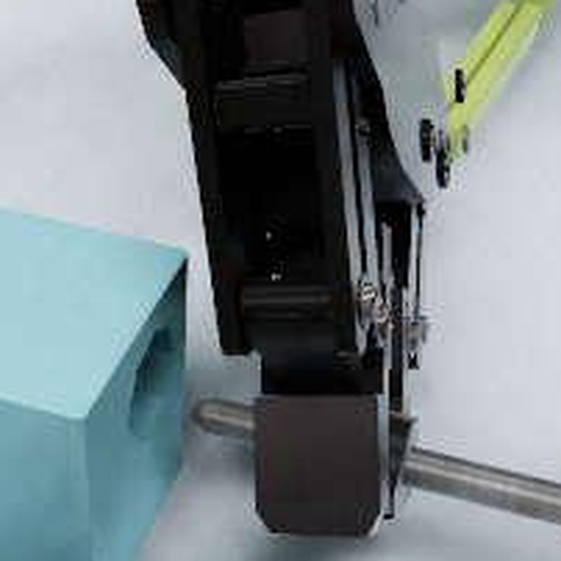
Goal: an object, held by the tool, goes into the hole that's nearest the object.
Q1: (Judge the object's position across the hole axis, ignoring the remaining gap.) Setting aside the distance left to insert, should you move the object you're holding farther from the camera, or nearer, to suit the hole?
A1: Nearer
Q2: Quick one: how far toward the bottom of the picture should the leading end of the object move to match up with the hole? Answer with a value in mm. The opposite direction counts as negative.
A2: -2.1
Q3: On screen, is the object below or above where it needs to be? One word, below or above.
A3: below
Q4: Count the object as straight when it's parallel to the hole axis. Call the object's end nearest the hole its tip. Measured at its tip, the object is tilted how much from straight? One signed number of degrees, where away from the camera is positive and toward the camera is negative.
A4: +8°
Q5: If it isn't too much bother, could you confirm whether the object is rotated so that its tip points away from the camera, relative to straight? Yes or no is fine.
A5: Yes
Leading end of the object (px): (194, 411)
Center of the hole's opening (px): (151, 386)
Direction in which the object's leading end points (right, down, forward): [-0.94, -0.22, 0.27]
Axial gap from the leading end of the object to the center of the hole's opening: 4.6 mm
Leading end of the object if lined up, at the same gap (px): (181, 393)
